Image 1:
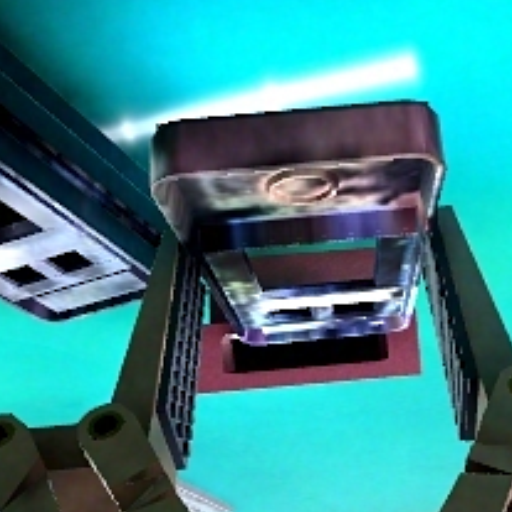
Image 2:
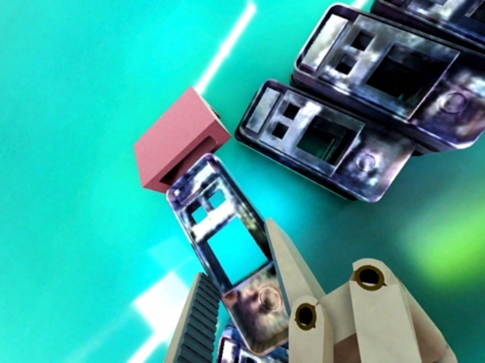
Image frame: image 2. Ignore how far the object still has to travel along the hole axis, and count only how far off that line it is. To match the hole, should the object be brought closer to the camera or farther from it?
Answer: Closer
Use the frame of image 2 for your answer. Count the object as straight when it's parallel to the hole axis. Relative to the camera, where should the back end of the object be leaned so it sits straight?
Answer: Toward the camera
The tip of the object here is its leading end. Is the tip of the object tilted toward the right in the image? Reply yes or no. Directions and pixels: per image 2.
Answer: no
